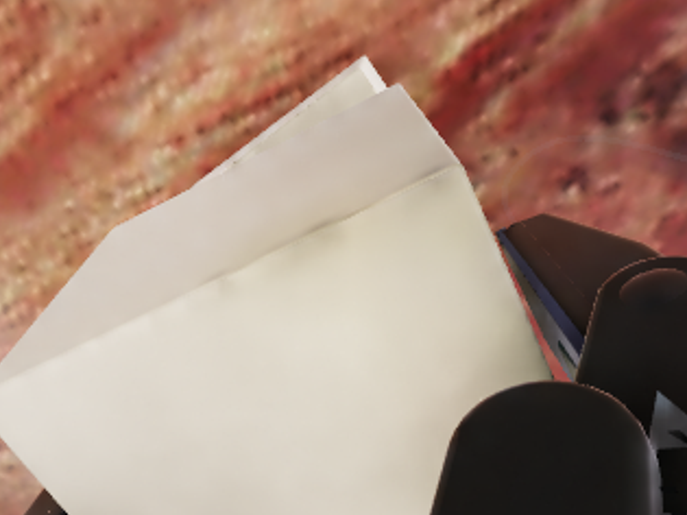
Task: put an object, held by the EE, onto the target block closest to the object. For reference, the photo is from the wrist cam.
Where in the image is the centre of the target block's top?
(328, 276)
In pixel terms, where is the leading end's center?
(324, 290)
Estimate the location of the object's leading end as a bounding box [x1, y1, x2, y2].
[111, 80, 518, 455]
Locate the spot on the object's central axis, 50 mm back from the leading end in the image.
(323, 442)
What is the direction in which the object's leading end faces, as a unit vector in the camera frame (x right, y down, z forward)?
[-0.03, -0.42, 0.91]
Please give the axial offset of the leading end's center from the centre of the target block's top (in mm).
8.4 mm
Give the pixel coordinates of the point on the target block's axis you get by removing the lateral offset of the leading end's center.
(326, 290)
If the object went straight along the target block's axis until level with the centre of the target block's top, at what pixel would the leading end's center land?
(327, 276)
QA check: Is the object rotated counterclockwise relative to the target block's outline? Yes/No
No
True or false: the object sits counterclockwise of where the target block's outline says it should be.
False.
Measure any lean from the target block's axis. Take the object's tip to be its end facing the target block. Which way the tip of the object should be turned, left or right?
It should be turned to the right.
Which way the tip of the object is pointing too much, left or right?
It points too much to the left.
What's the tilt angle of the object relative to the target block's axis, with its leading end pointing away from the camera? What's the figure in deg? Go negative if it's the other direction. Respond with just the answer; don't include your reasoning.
-3
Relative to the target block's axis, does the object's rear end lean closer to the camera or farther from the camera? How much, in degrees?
farther, 3°
